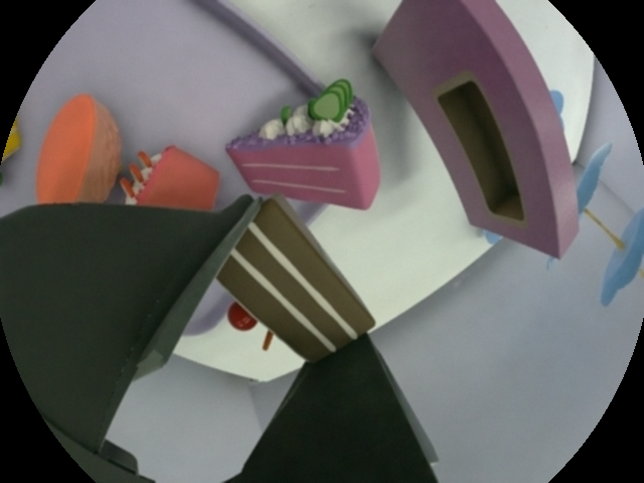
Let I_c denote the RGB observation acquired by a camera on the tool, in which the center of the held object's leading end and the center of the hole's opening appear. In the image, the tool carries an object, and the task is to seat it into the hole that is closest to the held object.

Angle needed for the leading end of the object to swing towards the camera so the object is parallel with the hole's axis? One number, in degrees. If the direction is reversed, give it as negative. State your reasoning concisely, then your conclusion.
Leading end at (330, 258)
50 mm back along its center line: (237, 323)
If it were straight, that would be at (236, 320)
The difference has a component of 0.9 px towards the camera
At about 1.21 px/mm, that's 0.9 / 1.21 = 0.7 mm
Its back end leans asin(0.7 / 50) = 1° that way, so its leading end points away from the camera
Final answer: +1
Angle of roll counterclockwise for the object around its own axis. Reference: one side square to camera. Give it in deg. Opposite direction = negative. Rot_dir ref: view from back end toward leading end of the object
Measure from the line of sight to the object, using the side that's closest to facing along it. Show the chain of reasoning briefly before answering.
Across its leading end, its midline runs from (278, 191) to (370, 310)
Square to the camera, that would run from (284, 193) to (376, 323)
So it's rolled about 23° clockwise
Final answer: -23
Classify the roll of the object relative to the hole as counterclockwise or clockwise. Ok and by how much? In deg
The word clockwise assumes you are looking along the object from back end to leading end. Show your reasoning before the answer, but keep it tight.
Across its leading end, its midline runs from (278, 191) to (370, 310)
Matched to the hole, that would run from (278, 190) to (371, 312)
So it's rolled about 3° clockwise
Final answer: Clockwise, 3°
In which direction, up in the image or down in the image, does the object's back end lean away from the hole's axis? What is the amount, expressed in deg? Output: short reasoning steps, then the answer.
Leading end at (330, 258)
50 mm back along its center line: (237, 323)
If it were straight, that would be at (236, 320)
The difference has a component of 2.8 px down in the image
At about 2.26 px/mm, that's 2.8 / 2.26 = 1.2 mm
Its back end leans asin(1.2 / 50) = 1° that way, so its leading end points up in the image
Final answer: Down, 1°
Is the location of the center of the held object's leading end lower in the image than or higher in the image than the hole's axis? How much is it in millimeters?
Higher, 3.3 mm
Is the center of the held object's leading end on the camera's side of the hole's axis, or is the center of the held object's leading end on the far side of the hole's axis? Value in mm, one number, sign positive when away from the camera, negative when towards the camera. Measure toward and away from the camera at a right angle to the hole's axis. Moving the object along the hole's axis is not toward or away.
+1.5
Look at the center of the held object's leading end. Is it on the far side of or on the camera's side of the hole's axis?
Far side
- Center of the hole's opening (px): (486, 156)
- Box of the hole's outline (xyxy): [435, 78, 527, 223]
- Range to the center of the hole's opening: 11.5 cm
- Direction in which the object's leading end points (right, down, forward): [0.81, -0.59, -0.07]
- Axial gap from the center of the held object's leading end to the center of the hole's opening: 84.7 mm
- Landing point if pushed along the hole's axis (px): (481, 151)
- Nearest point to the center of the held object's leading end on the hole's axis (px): (334, 266)
